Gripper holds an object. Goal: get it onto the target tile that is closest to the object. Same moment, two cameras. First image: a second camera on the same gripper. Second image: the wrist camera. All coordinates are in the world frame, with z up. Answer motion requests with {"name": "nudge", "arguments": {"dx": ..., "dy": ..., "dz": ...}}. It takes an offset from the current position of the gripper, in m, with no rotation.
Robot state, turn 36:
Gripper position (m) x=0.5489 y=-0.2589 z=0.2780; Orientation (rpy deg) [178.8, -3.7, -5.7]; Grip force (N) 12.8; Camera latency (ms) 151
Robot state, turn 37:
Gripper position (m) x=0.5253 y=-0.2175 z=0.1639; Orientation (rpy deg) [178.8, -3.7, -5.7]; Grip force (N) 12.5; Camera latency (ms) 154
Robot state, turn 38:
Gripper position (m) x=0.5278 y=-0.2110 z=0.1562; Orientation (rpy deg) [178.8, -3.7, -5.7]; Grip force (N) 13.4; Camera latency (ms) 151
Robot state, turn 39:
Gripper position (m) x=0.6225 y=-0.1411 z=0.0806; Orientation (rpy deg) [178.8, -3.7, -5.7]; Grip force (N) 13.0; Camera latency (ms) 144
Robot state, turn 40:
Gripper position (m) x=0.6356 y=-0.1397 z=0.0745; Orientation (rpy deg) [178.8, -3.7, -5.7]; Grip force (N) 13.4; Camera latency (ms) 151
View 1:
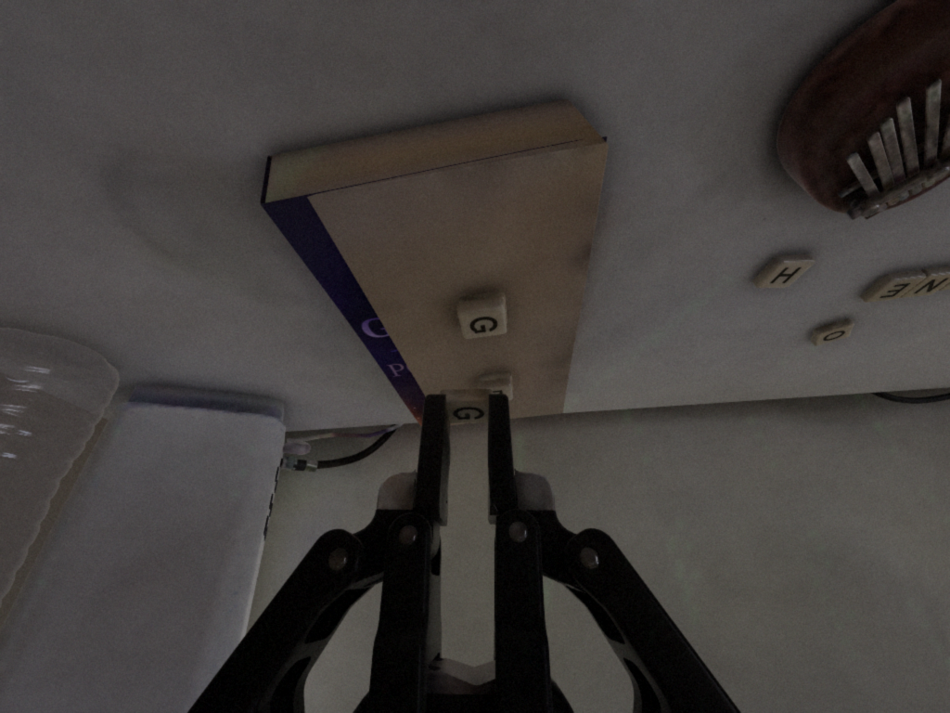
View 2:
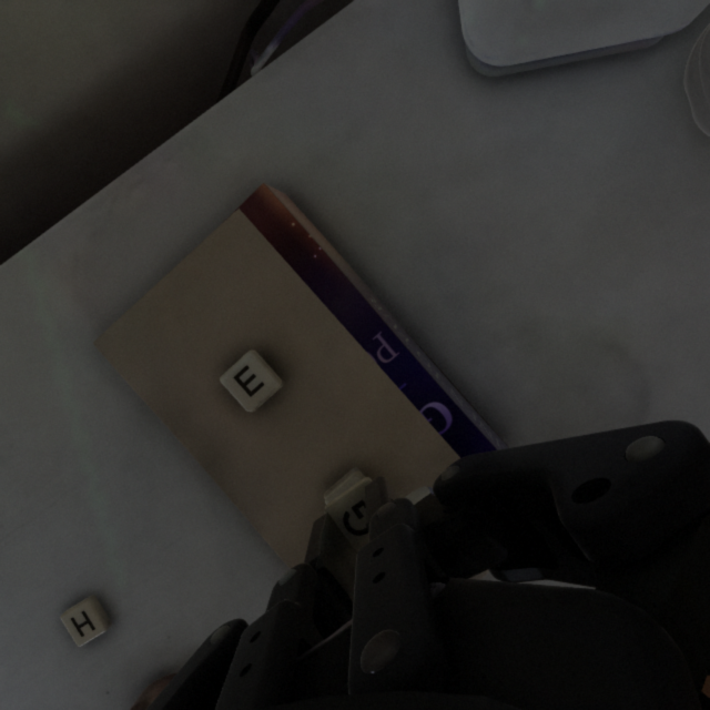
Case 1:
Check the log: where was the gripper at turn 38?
x=0.5278 y=-0.2110 z=0.1562
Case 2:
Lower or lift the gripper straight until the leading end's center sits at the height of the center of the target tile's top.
{"name": "nudge", "arguments": {"dx": 0.0000, "dy": 0.0000, "dz": -0.0328}}
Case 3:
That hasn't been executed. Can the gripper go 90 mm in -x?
{"name": "nudge", "arguments": {"dx": -0.0900, "dy": 0.0000, "dz": 0.0000}}
